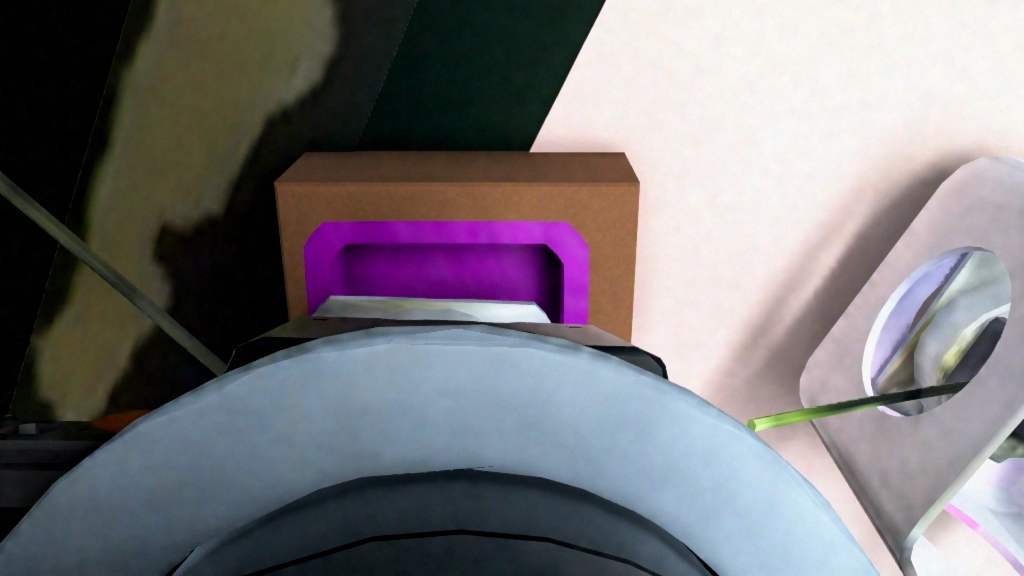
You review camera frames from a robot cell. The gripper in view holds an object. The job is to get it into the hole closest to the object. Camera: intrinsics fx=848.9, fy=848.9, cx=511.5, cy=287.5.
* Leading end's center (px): (430, 395)
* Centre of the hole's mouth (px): (449, 344)
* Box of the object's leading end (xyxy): [310, 291, 553, 488]
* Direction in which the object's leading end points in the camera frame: [-0.07, -0.36, 0.93]
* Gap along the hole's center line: 0.0099 m
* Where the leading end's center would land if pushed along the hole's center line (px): (434, 375)
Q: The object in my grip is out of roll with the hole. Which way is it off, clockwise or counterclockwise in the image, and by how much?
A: Clockwise, by 4°.
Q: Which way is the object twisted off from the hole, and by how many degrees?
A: Clockwise, 4°
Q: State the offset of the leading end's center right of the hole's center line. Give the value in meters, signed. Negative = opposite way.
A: -0.0019
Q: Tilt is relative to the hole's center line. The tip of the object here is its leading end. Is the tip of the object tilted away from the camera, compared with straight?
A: Yes
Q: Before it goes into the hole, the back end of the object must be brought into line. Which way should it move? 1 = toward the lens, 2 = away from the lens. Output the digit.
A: 2
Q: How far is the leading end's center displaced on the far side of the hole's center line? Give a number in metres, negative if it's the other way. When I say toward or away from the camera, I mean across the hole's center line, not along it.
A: +0.0085
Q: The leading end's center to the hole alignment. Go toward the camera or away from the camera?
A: Toward
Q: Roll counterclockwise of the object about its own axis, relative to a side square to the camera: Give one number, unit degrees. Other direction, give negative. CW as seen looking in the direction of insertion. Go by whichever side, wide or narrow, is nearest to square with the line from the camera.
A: +1
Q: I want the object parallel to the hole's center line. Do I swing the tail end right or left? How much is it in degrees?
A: Left, 4 degrees
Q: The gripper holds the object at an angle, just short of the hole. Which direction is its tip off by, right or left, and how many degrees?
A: Left, 4 degrees
